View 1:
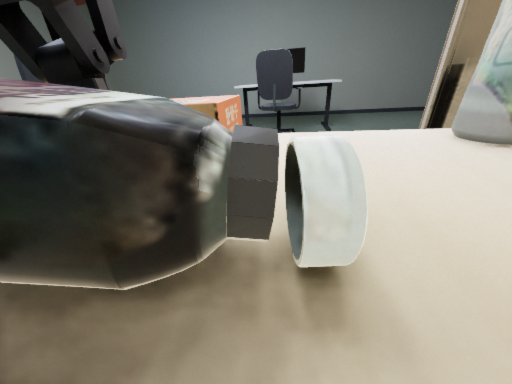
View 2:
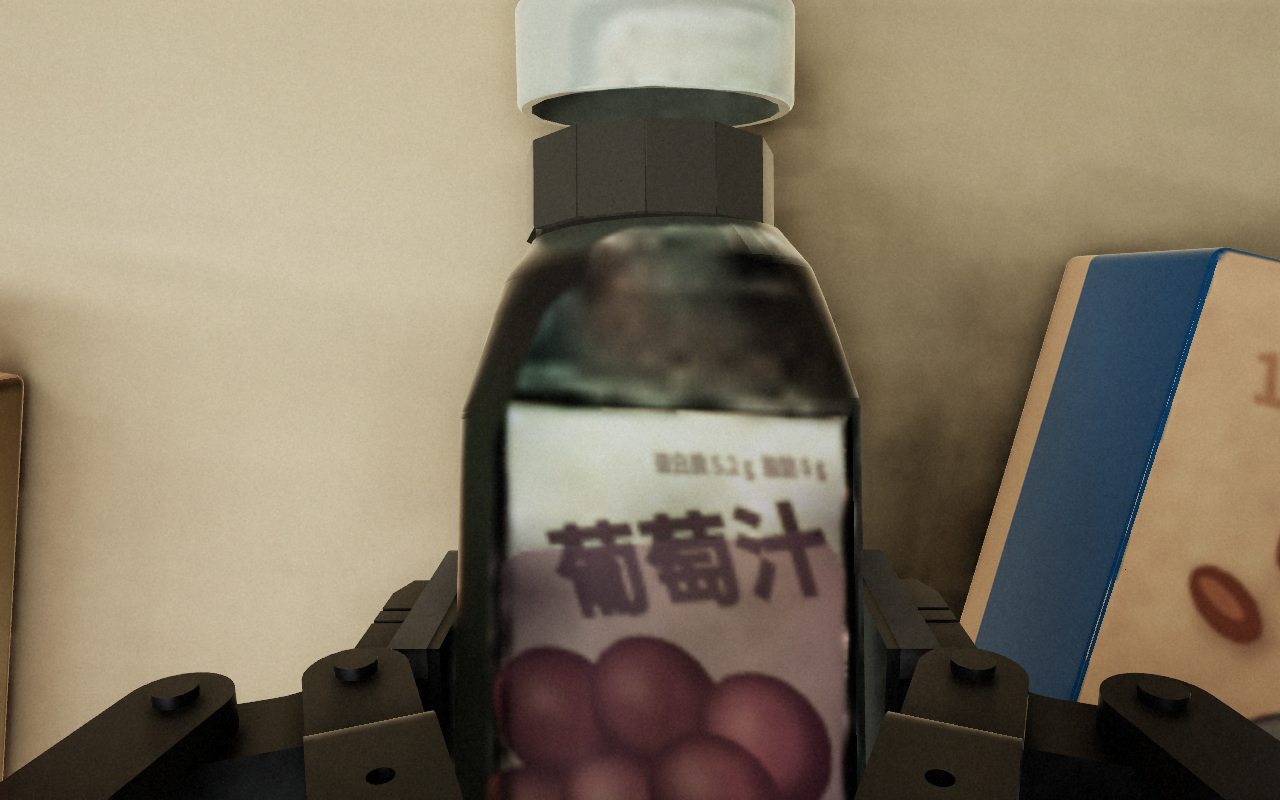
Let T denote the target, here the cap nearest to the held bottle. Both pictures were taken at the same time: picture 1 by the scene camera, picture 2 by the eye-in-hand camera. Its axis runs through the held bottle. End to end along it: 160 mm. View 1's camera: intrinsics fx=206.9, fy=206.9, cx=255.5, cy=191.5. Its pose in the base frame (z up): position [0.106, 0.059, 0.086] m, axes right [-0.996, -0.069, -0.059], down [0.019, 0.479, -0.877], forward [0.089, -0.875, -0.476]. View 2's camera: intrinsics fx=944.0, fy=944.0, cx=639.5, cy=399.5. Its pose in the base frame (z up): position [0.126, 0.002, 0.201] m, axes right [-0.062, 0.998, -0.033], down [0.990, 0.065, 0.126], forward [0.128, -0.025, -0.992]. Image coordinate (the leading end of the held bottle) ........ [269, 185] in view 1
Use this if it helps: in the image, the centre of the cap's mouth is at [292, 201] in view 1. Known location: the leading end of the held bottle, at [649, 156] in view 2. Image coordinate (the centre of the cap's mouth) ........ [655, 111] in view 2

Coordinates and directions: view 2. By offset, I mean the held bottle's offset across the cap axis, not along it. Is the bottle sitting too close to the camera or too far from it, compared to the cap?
Too close
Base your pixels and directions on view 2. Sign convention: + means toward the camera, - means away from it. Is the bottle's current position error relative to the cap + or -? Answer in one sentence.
The error is +.
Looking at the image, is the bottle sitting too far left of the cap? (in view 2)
Yes
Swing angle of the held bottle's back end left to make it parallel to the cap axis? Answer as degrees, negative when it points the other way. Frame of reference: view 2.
1
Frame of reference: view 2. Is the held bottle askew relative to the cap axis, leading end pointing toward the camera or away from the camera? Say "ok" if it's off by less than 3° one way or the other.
away
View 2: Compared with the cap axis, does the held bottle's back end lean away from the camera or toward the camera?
toward
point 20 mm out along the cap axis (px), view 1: [234, 203]
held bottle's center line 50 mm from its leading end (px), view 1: [115, 172]
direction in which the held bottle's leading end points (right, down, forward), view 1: [1.00, 0.08, 0.05]
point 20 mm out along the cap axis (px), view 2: [654, 240]
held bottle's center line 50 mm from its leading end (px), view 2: [653, 487]
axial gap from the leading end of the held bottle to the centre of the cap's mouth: 8 mm
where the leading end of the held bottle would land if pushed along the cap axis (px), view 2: [649, 104]
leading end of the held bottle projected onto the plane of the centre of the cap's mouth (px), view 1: [292, 184]
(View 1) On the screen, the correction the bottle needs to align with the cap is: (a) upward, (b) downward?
(b) downward
